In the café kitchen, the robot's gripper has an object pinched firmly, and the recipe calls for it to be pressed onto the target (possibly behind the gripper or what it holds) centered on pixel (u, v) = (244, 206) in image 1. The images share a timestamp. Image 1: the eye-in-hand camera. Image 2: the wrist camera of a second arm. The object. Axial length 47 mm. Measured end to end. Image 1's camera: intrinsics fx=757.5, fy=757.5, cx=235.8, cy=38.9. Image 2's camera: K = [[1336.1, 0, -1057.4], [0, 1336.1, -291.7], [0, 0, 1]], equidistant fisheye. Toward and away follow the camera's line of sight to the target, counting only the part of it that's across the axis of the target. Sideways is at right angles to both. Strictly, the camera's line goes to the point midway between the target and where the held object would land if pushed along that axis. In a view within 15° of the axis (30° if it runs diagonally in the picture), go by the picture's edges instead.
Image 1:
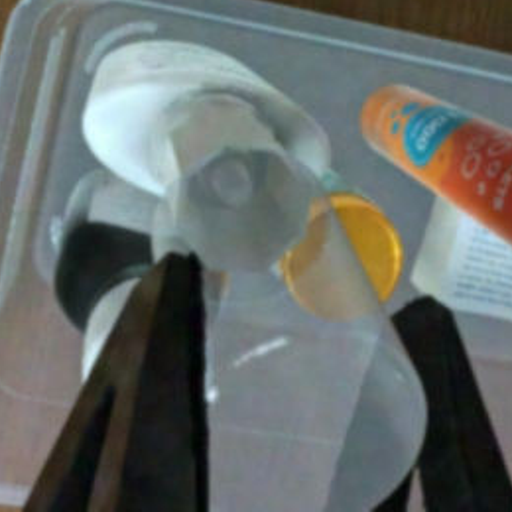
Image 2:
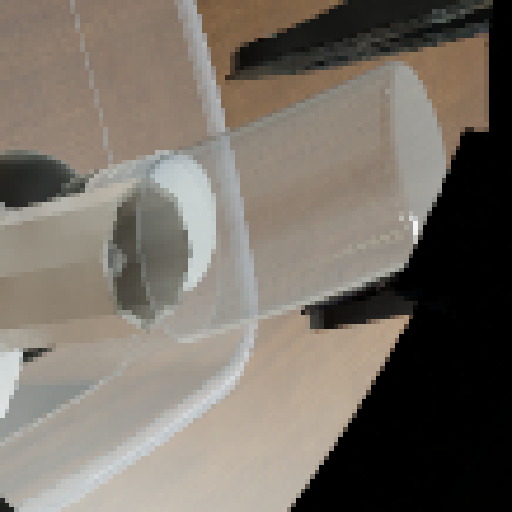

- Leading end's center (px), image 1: [242, 229]
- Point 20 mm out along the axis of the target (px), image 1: [265, 247]
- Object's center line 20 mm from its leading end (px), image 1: [264, 301]
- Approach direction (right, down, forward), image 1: [-0.15, -0.09, 0.98]
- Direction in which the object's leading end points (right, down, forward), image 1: [-0.15, -0.30, 0.94]
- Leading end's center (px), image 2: [180, 248]
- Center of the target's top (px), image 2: [148, 254]
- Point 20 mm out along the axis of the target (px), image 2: [236, 233]
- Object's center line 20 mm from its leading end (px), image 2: [280, 212]
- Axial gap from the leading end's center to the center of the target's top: 5.7 mm
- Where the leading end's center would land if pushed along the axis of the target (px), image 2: [156, 253]
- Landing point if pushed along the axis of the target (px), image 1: [237, 218]
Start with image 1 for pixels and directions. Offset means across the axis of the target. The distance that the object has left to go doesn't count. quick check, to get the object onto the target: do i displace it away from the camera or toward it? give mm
toward the camera, 1.4 mm
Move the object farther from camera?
No
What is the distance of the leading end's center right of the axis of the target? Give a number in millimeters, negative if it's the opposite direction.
-2.0
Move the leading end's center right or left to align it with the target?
Right
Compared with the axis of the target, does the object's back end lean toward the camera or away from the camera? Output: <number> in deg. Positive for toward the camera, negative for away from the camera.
-11
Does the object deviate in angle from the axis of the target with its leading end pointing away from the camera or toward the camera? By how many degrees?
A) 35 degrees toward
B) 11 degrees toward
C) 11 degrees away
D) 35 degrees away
B
